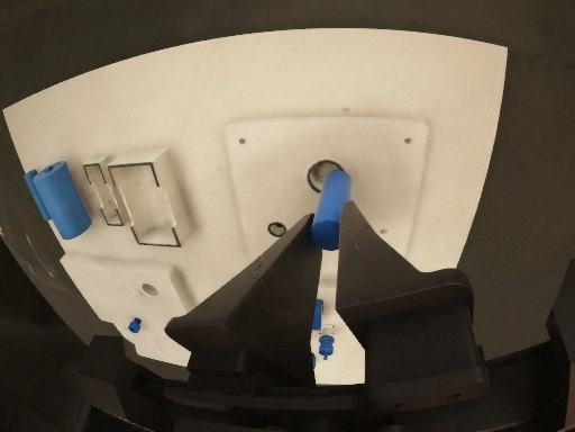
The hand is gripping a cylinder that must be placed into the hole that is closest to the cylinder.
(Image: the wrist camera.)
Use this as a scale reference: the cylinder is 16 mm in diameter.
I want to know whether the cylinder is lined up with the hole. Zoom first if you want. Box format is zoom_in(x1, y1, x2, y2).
zoom_in(270, 140, 390, 260)
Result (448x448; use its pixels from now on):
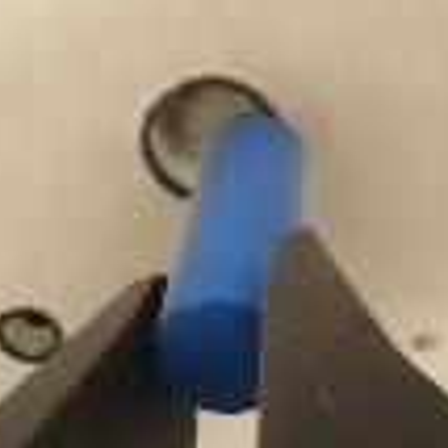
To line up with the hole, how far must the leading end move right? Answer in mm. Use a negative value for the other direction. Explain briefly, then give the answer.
Leading end at [254, 161], hole at [212, 141]
Gap along the axis ≈ 5.6 mm
Pushed straight in, it lands at [254, 143]
Its miss has a component of 41.6 px right
Scale that way ≈ 6.59 px/mm
Offset = 41.6 / 6.59 = 6.3 mm
Final answer: -6.3
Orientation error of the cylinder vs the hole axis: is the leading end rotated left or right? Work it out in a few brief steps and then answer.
Leading end at [254, 161]
30 mm back along its center line: [238, 267]
If it were straight, that would be at [258, 277]
The difference has a component of 20.1 px left
At about 8.05 px/mm, that's 20.1 / 8.05 = 2.5 mm
Its tail end leans asin(2.5 / 30) = 5° that way, so its leading end points right
Final answer: right
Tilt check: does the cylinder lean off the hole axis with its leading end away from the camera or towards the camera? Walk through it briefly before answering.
Leading end at [254, 161]
30 mm back along its center line: [238, 267]
If it were straight, that would be at [258, 277]
The difference has a component of 9.2 px towards the camera
At about 6.66 px/mm, that's 9.2 / 6.66 = 1.4 mm
Its tail end leans asin(1.4 / 30) = 3° that way, so its leading end points away from the camera
Final answer: away
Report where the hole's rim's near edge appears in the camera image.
[211, 85]
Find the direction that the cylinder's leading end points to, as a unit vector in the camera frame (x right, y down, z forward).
[0.21, -0.53, 0.82]
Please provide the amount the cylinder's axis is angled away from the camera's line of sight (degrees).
26°
